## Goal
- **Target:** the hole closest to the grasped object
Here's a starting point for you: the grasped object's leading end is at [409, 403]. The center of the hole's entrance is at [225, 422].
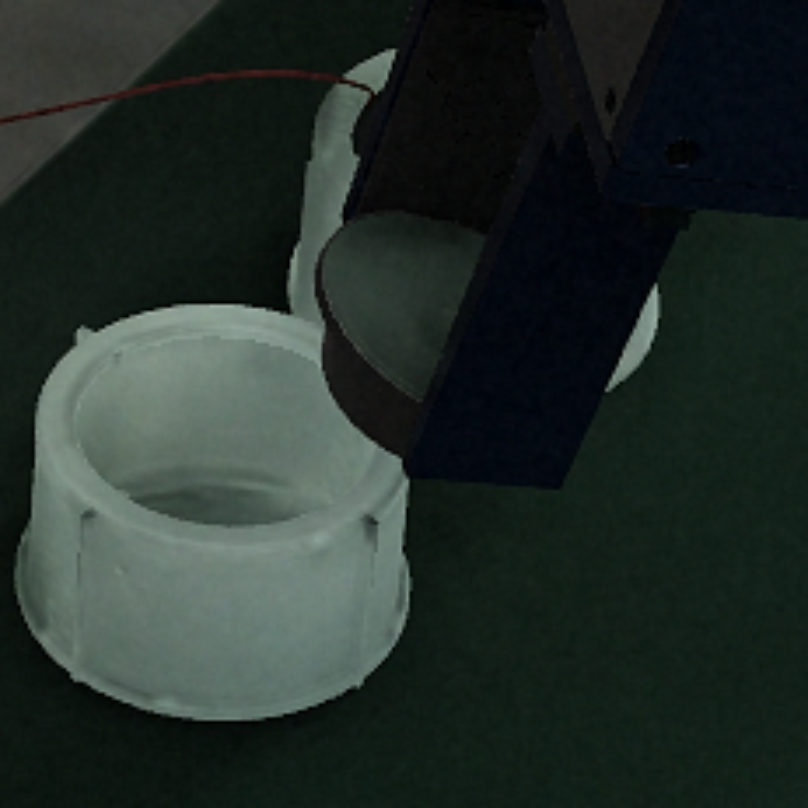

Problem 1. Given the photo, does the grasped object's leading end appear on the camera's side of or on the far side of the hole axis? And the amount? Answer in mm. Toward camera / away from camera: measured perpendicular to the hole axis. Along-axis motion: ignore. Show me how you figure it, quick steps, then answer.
Lower end at [409, 403], hole at [225, 422]
Gap along the axis ≈ 5.2 mm
Pushed straight in, it lands at [407, 427]
Its miss has a component of 13.0 px away from the camera
Scale that way ≈ 3.96 px/mm
Offset = 13.0 / 3.96 = 3.3 mm
Answer: 3.3 mm to the far side
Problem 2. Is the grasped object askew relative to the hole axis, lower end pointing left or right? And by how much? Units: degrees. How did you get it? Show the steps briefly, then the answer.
Lower end at [409, 403]
10 mm back along its center line: [436, 361]
If it were straight, that would be at [414, 357]
The difference has a component of 22.0 px right
At about 6.1 px/mm, that's 22.0 / 6.1 = 3.6 mm
Its tail end leans asin(3.6 / 10) = 21° that way, so its lower end points left
Answer: 21° left
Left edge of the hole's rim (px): [74, 408]
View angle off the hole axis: 49°
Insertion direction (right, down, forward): [-0.05, 0.77, 0.64]
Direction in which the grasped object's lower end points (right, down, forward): [-0.40, 0.70, 0.59]
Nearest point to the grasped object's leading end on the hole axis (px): [227, 399]
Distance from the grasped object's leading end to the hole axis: 30.3 mm
